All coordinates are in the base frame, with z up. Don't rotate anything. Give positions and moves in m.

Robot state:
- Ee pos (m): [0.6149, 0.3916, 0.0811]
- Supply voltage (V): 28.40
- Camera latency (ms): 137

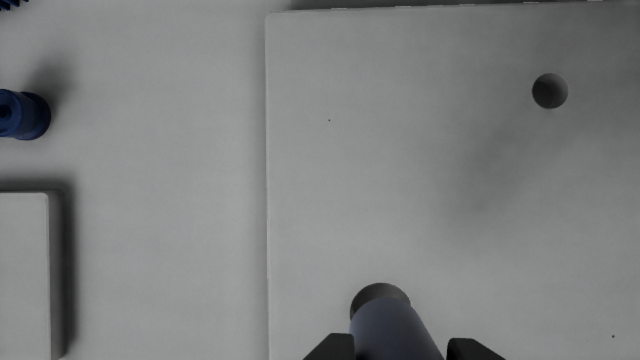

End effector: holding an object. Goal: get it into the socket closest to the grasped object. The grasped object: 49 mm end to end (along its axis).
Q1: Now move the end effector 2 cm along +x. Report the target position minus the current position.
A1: [0.0200, 0.0000, 0.0000]

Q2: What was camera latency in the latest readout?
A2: 137 ms
